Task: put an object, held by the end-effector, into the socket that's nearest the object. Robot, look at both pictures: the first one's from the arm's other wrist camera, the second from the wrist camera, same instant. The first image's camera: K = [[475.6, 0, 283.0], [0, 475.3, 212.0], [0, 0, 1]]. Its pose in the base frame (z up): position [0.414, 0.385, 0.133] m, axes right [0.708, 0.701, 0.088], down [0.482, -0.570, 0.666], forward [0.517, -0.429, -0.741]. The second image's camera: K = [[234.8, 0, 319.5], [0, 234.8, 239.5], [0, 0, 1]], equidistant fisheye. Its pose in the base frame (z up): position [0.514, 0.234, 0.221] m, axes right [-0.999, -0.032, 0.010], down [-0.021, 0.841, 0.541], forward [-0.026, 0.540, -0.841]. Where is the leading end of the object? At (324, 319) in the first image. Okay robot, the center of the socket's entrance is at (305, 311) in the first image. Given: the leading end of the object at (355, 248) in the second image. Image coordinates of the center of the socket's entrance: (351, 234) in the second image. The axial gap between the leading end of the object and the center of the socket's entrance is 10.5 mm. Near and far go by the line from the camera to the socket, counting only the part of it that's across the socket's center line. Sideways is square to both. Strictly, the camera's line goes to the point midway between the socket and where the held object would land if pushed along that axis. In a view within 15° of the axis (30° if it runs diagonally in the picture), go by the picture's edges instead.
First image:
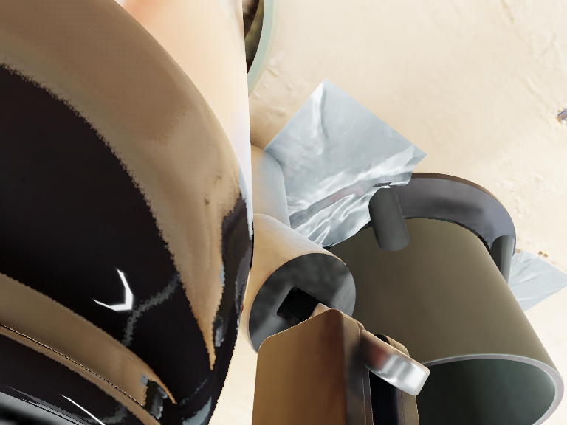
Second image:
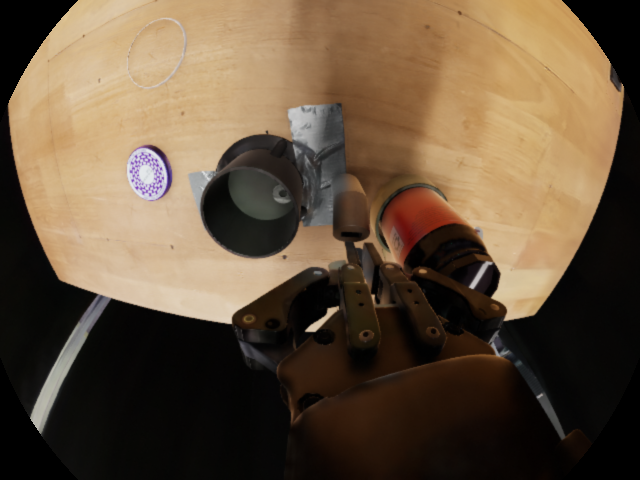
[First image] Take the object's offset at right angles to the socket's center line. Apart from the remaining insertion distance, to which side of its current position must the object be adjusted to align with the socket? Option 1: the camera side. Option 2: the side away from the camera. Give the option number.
2

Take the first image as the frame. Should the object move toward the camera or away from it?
away

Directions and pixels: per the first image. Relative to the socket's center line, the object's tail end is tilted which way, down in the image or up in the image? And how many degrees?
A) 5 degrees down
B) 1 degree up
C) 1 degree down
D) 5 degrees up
D
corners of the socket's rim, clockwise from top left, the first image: (293, 285), (333, 308), (316, 335), (274, 314)
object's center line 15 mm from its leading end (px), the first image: (371, 350)
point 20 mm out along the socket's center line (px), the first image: (357, 356)
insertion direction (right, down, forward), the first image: [-0.47, -0.27, 0.84]
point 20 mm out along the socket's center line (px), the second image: (351, 258)
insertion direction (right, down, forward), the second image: [0.04, -0.91, 0.42]
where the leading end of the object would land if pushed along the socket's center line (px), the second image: (355, 236)
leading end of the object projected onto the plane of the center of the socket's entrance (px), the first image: (299, 298)
